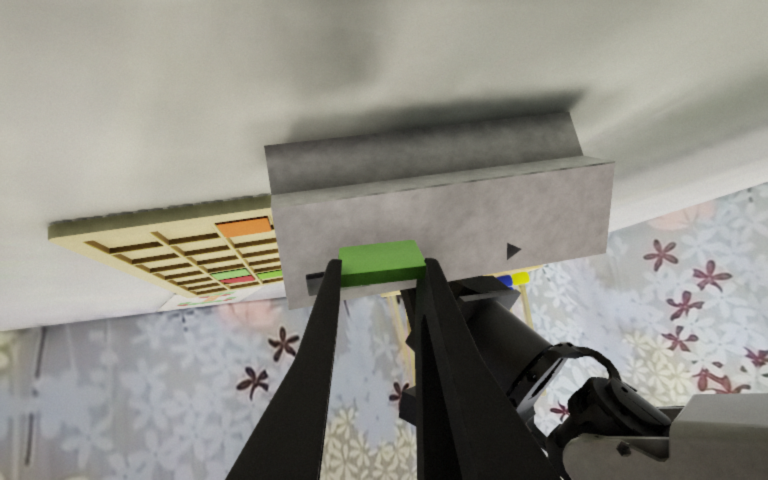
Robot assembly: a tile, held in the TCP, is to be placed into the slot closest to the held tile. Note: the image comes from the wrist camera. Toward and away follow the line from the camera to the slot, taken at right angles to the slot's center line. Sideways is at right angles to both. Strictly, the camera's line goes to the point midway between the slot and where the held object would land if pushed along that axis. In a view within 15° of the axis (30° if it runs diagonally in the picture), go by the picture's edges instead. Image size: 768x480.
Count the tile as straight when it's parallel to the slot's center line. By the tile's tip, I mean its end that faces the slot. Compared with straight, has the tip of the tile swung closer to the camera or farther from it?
farther
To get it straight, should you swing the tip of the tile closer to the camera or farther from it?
closer
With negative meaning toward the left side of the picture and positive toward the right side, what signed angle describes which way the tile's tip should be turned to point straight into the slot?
-7.5°
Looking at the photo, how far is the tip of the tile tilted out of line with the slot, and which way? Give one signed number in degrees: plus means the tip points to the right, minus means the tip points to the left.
7.5°
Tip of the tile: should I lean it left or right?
Left.
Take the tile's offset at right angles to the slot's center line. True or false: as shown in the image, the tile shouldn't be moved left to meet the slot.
False
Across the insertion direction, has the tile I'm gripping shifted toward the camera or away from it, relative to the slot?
It has shifted toward the camera.
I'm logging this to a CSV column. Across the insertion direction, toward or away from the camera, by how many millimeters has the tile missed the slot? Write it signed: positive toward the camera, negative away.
9.9
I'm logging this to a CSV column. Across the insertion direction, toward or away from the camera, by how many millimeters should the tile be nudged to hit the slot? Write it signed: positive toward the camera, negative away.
-9.9
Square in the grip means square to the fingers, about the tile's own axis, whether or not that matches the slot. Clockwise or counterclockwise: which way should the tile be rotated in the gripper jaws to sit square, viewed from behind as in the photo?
Clockwise
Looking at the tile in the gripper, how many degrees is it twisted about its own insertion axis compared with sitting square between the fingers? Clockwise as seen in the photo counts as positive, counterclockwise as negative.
-10.3°
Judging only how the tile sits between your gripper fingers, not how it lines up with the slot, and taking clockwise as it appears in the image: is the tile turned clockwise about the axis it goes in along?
No
